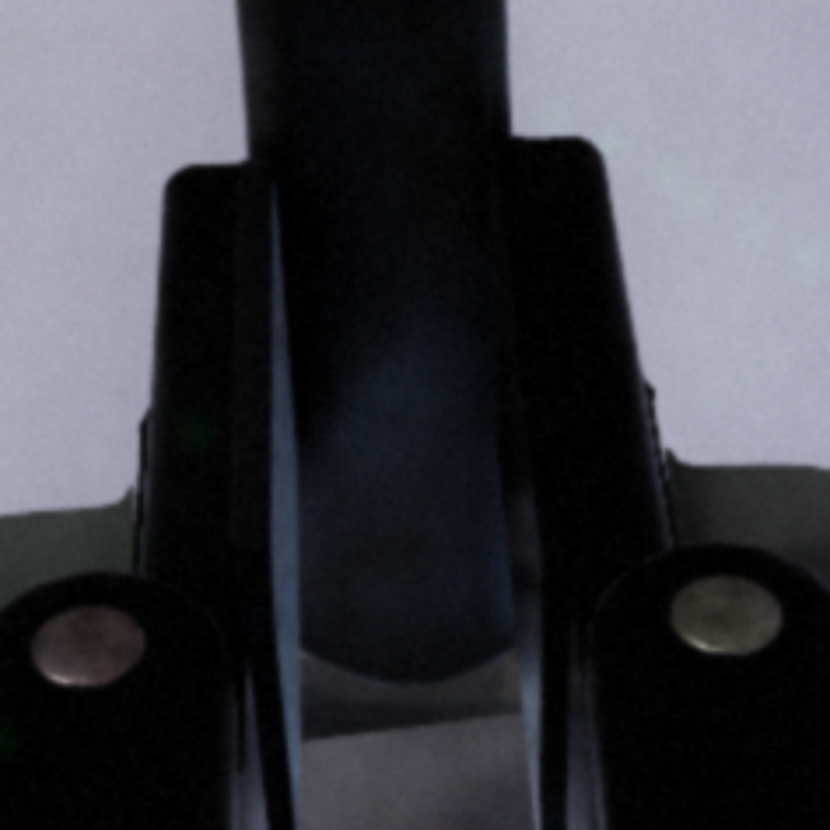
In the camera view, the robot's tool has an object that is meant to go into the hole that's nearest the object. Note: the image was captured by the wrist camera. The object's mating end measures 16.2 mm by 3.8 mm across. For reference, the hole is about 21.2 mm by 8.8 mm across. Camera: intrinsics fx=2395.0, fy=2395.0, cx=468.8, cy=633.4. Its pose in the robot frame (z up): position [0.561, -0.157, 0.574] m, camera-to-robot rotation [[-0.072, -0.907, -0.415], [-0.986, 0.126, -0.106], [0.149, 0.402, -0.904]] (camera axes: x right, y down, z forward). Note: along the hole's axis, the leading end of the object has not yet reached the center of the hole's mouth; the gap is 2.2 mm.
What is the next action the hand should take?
Twist the object 11° counterclockwise, as seen from its tail end. Then push it straight in.
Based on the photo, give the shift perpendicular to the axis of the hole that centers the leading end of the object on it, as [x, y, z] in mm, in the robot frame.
[0.5, 1.3, -1.8]
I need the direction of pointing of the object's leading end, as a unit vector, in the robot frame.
[-0.97, 0.01, -0.26]
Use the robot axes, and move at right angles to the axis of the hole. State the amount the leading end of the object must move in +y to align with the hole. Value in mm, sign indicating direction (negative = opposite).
+1
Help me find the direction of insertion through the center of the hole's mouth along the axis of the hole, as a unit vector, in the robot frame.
[-0.97, 0.00, -0.25]
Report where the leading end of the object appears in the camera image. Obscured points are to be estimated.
[409, 677]
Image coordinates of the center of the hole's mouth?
[387, 687]
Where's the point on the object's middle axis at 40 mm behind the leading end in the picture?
[381, 143]
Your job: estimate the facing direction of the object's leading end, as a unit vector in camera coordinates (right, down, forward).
[0.02, 0.78, 0.63]
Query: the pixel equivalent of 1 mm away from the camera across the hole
9.3
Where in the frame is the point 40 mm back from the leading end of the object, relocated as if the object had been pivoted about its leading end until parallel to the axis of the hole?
[377, 141]
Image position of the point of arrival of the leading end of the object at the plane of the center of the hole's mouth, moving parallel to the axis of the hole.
[410, 702]
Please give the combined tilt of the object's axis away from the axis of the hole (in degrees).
1°
